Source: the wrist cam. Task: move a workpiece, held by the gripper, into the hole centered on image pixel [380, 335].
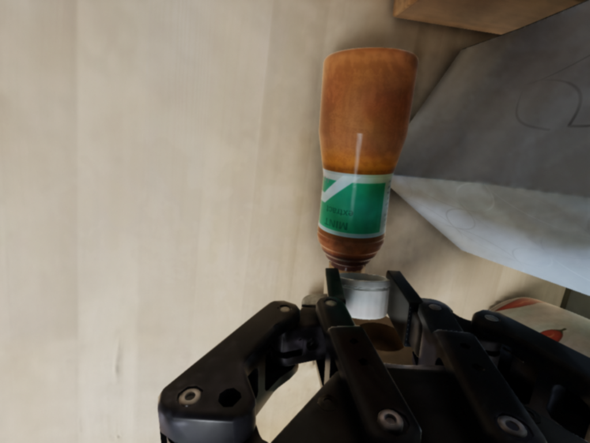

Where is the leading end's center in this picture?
(360, 313)
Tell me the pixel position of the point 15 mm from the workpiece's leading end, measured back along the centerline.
(361, 285)
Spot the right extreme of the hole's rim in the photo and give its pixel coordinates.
(406, 341)
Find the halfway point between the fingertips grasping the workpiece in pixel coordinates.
(359, 285)
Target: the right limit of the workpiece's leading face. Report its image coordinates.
(387, 316)
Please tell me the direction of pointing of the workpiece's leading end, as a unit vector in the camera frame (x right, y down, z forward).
[-0.05, 1.00, -0.03]
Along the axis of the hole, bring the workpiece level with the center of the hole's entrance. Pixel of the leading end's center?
(356, 350)
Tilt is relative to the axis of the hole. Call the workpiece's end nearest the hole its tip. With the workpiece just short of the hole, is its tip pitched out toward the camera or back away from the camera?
Out toward the camera
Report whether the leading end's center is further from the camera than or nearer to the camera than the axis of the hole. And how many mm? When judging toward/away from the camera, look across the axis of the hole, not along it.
nearer, 19.9 mm
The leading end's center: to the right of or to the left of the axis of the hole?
left
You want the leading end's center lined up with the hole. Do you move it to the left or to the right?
right
